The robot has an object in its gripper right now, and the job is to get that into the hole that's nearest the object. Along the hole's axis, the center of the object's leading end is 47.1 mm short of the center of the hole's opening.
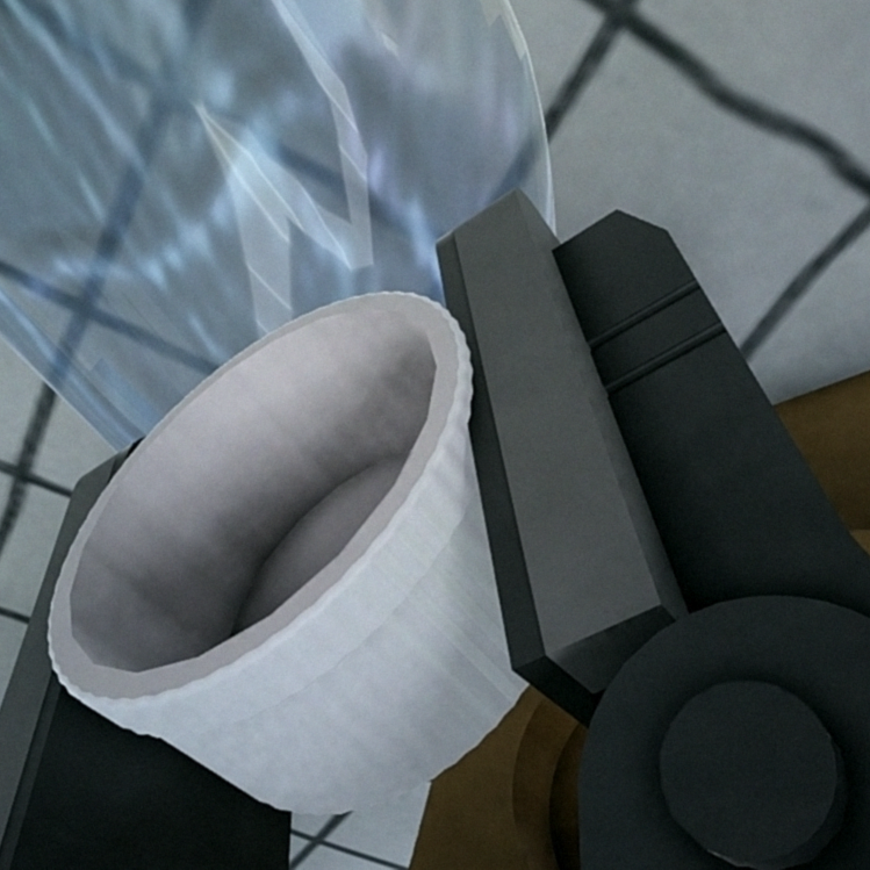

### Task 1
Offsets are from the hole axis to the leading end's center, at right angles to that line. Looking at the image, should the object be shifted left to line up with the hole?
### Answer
No
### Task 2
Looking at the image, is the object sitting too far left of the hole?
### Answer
Yes
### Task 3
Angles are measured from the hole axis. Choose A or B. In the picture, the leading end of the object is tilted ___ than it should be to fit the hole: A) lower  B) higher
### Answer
A
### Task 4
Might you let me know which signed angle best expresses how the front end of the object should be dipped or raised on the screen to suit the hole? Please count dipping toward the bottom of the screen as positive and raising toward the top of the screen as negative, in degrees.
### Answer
-6°
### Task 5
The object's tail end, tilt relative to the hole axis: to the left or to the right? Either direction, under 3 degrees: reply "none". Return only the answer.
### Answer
none
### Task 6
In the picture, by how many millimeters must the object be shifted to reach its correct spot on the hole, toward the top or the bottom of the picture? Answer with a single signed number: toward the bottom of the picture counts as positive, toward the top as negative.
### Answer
-1.7 mm
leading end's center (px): (389, 605)
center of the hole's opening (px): (642, 777)
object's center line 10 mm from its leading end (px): (306, 525)
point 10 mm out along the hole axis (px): (605, 746)
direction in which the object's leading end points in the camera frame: [0.53, 0.65, 0.54]
